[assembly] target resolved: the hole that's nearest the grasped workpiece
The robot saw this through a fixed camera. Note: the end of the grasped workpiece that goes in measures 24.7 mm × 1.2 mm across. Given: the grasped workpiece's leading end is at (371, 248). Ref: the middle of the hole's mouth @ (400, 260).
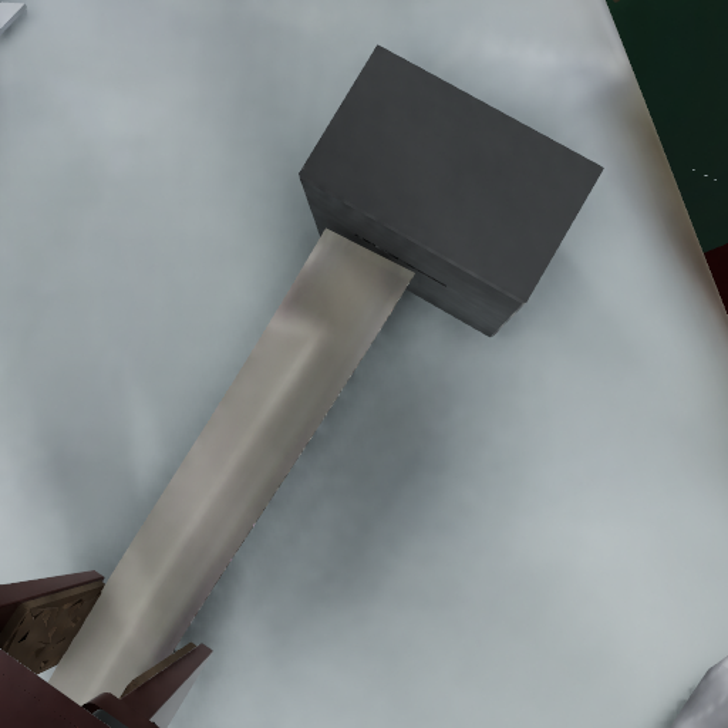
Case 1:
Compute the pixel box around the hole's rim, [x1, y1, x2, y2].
[354, 233, 446, 287]
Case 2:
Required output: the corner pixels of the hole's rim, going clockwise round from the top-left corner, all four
(354, 233), (446, 285), (446, 287), (354, 235)
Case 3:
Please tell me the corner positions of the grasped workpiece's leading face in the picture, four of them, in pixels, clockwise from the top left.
(328, 223), (414, 272), (414, 273), (329, 225)
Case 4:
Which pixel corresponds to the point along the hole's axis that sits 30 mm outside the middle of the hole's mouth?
(336, 368)
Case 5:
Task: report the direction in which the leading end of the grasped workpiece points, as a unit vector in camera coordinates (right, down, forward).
[0.51, -0.86, 0.03]
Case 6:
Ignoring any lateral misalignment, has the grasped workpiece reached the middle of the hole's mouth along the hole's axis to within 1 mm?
Yes
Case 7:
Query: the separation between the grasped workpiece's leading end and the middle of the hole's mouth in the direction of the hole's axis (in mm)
0.3 mm
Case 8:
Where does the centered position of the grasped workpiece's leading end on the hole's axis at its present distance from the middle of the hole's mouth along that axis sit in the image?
(399, 261)
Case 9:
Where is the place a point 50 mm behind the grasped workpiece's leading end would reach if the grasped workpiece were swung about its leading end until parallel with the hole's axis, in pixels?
(265, 425)
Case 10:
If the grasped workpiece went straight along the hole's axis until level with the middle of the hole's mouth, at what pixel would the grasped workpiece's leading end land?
(371, 247)
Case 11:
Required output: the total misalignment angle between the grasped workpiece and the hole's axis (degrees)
2 deg
